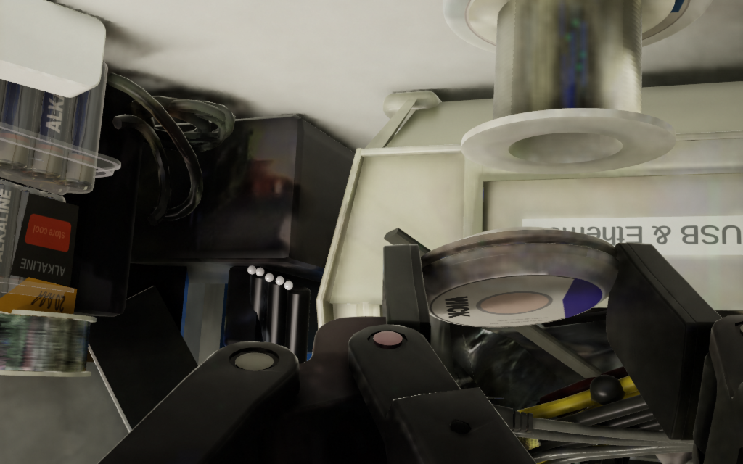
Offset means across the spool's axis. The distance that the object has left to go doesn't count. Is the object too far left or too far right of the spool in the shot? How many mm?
Left, 10.4 mm

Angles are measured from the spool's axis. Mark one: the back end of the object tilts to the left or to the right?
right

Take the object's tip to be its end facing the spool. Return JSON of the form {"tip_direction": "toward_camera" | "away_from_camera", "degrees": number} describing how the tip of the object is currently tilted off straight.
{"tip_direction": "away_from_camera", "degrees": 12}

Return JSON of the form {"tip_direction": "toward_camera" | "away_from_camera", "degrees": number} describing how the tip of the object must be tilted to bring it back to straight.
{"tip_direction": "toward_camera", "degrees": 12}

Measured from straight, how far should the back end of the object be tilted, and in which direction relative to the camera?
12°, away from the camera

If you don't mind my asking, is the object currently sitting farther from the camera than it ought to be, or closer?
farther

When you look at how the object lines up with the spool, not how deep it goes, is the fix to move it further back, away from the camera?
No

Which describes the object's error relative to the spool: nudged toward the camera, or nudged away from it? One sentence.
It's nudged away from the camera.
